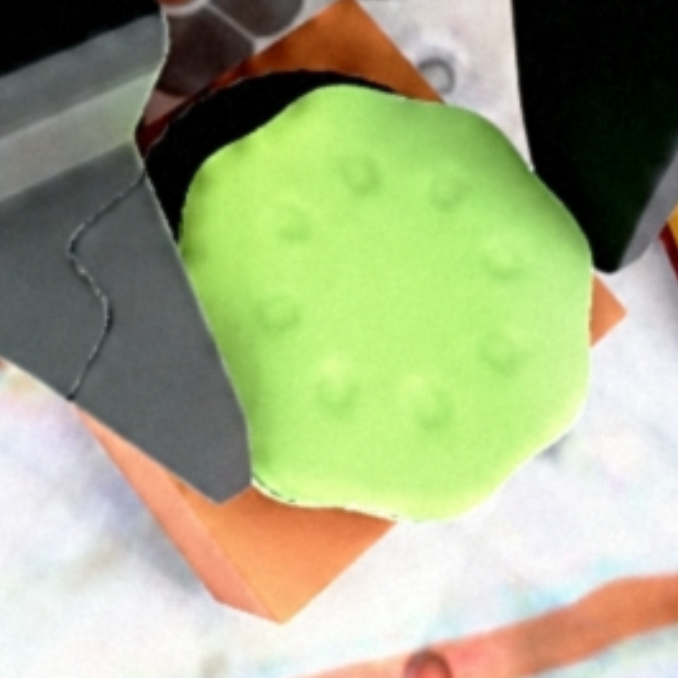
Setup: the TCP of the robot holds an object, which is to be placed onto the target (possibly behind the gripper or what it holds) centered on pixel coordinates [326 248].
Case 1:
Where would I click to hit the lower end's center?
[368, 305]

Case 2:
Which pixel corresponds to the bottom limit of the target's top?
[332, 459]

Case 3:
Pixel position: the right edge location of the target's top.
[521, 256]

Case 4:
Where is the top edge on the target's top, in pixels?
[320, 64]

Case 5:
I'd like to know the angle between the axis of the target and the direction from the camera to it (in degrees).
21°

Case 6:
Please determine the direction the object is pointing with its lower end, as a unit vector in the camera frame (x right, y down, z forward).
[-0.16, 0.32, 0.94]

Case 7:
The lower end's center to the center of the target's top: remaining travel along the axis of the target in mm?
2.3 mm

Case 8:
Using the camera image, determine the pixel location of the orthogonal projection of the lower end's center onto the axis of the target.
[330, 242]

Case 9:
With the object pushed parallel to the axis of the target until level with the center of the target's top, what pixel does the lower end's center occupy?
[363, 309]

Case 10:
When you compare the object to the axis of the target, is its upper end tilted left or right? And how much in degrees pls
Right, 1°

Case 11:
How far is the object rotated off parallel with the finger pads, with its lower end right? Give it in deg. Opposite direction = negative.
0

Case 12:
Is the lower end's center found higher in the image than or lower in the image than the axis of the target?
Lower

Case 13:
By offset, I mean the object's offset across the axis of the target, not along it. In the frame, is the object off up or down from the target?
down
